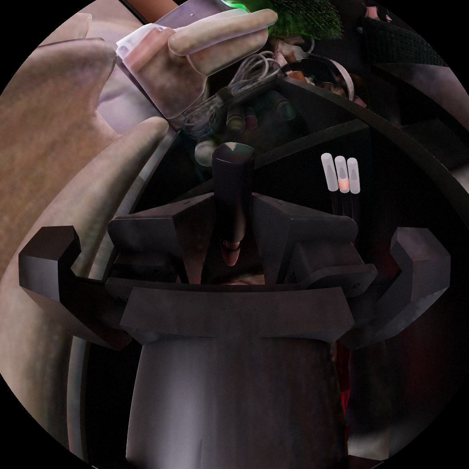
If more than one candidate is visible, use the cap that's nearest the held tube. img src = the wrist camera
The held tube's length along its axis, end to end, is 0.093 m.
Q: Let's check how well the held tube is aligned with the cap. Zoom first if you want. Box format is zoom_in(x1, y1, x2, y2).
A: zoom_in(190, 180, 290, 280)
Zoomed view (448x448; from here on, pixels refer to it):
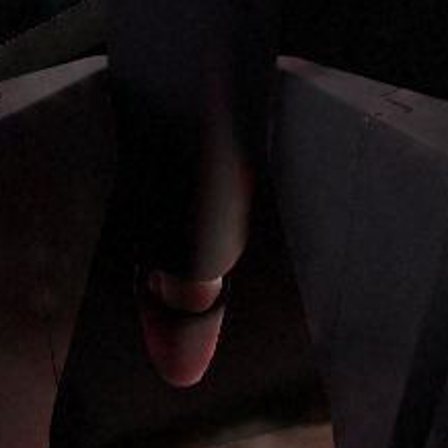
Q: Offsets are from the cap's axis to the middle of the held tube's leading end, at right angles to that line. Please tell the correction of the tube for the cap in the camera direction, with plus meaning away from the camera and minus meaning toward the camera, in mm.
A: +3.1 mm
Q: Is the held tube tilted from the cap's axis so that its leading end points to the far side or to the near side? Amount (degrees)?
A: 6 deg to the far side
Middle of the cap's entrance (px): [181, 280]
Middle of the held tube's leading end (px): [191, 289]
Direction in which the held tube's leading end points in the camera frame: [-0.01, 0.55, 0.84]
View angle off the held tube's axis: 30 deg
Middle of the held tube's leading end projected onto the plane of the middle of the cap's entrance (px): [191, 292]
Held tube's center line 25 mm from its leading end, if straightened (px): [194, 205]
